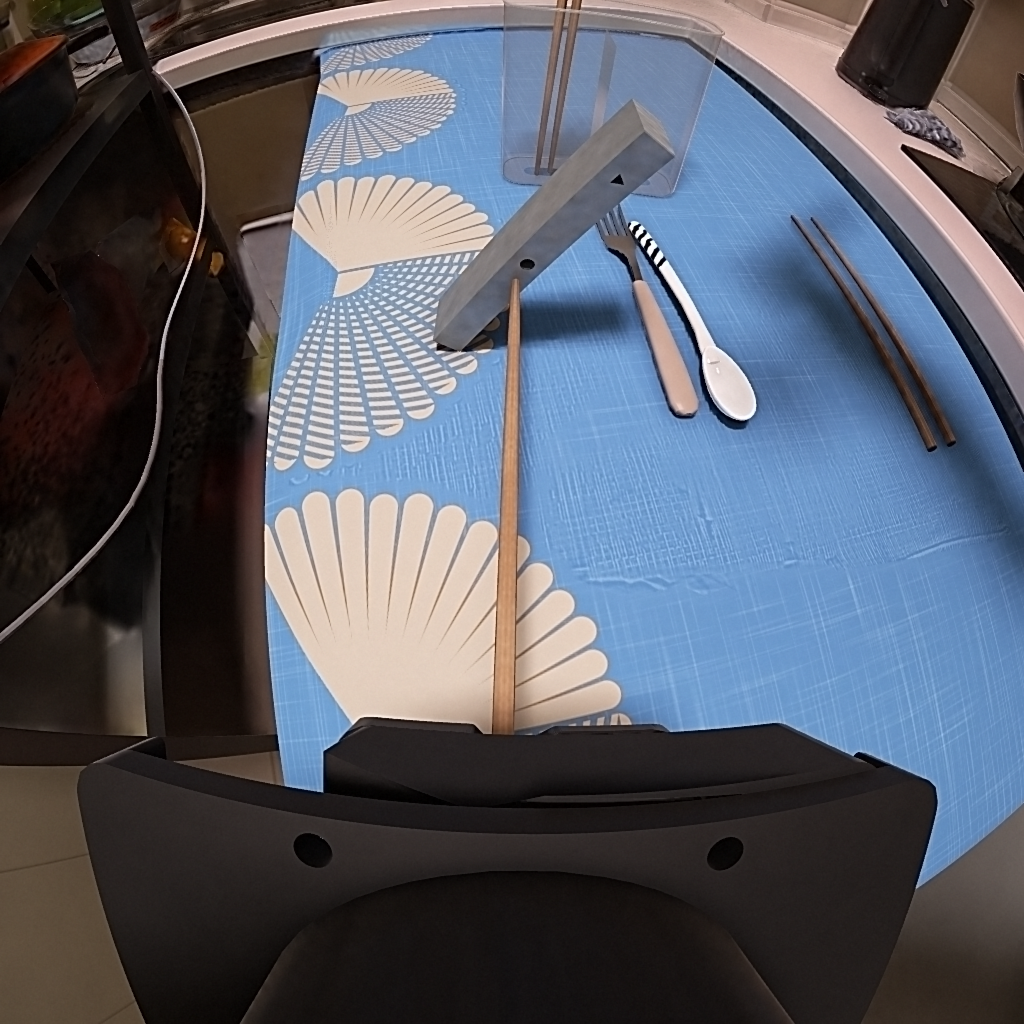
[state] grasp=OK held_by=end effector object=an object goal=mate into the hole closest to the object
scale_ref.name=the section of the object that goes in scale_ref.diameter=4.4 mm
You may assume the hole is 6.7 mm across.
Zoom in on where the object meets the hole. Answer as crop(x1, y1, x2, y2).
crop(460, 260, 560, 360)
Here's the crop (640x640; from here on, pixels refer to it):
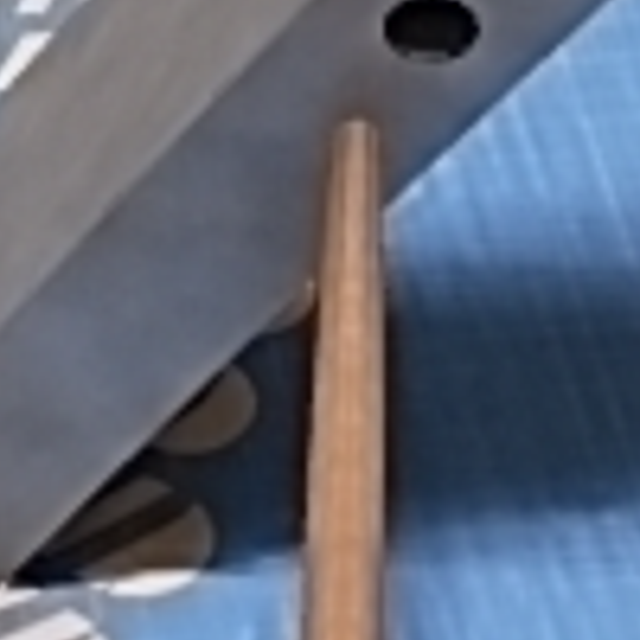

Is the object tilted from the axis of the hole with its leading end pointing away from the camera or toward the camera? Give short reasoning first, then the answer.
If it were straight, the object would be seen about 43° from end-on
It's seen about 38° from end-on
Its back end leans 43 - 38 = 5° toward the camera, so its leading end points away from the camera
Answer: away

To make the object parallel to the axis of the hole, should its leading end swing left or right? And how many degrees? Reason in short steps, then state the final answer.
Leading end at [356, 131]
30 mm back along its center line: [348, 403]
If it were straight, that would be at [348, 428]
The difference has a component of 0.4 px right
At about 14.93 px/mm, that's 0.4 / 14.93 = 0.0 mm
Its back end leans asin(0.0 / 30) = 0° that way
Answer: 0°

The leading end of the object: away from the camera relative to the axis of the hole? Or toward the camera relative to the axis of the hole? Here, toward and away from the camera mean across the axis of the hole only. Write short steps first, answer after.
Leading end at [356, 131], hole at [431, 29]
Gap along the axis ≈ 0.3 mm
Pushed straight in, it lands at [356, 129]
Its miss has a component of 101.8 px away from the camera
Scale that way ≈ 10.07 px/mm
Offset = 101.8 / 10.07 = 10.1 mm
Answer: away

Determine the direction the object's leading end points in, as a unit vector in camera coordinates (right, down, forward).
[0.02, -0.89, 0.45]
